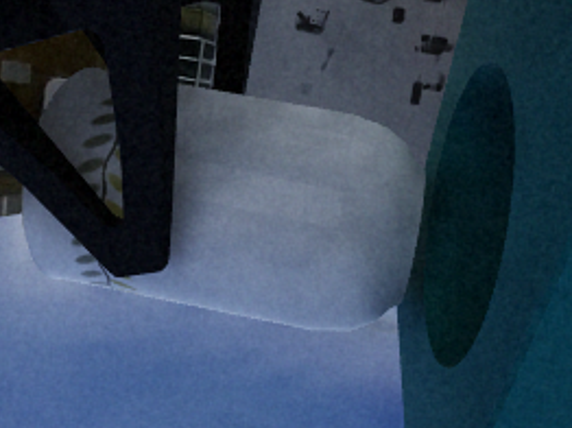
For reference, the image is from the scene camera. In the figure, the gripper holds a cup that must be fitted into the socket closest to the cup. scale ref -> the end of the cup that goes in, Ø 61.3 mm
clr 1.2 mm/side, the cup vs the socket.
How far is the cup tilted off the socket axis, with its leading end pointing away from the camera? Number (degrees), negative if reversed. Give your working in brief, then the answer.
If it were straight, the cup would be seen about 80° from end-on
It's seen about 85° from end-on
Its tail end leans 85 - 80 = 5° further from the camera, so its leading end points nearer to the camera
So: -5
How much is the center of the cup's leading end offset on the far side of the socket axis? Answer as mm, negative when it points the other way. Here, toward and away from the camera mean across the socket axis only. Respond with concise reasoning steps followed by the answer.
Leading end at (410, 236), socket at (459, 213)
Gap along the axis ≈ 2.6 mm
Pushed straight in, it lands at (420, 237)
Its miss has a component of 35.4 px further from the camera
Scale that way ≈ 0.88 px/mm
Offset = 35.4 / 0.88 = 40.2 mm
So: 40.2
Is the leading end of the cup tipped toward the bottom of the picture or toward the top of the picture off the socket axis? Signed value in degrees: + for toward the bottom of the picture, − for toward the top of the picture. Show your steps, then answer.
Leading end at (410, 236)
50 mm back along its center line: (236, 203)
If it were straight, that would be at (233, 209)
The difference has a component of 6.7 px toward the top of the picture
At about 3.5 px/mm, that's 6.7 / 3.5 = 1.9 mm
Its tail end leans asin(1.9 / 50) = 2° that way, so its leading end points toward the bottom of the picture
So: 2
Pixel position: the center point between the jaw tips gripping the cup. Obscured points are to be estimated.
(183, 220)
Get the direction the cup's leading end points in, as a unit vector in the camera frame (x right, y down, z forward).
[0.97, 0.18, -0.14]
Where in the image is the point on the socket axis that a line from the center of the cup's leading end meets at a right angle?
(447, 211)
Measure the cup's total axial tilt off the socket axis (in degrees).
5°
